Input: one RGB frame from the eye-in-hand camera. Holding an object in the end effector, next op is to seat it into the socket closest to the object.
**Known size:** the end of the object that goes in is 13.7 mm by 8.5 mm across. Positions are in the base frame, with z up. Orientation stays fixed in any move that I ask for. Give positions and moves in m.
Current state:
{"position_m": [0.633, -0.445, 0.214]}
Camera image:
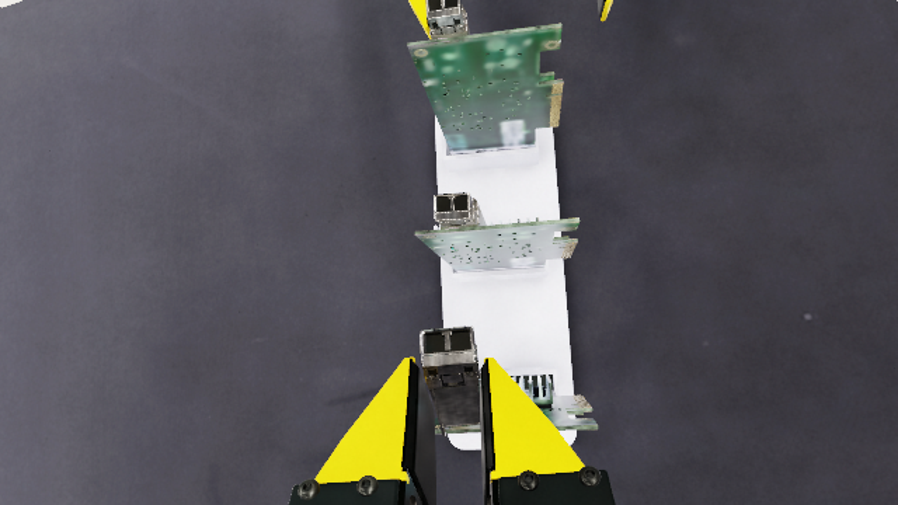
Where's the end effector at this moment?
[0.633, -0.445, 0.214]
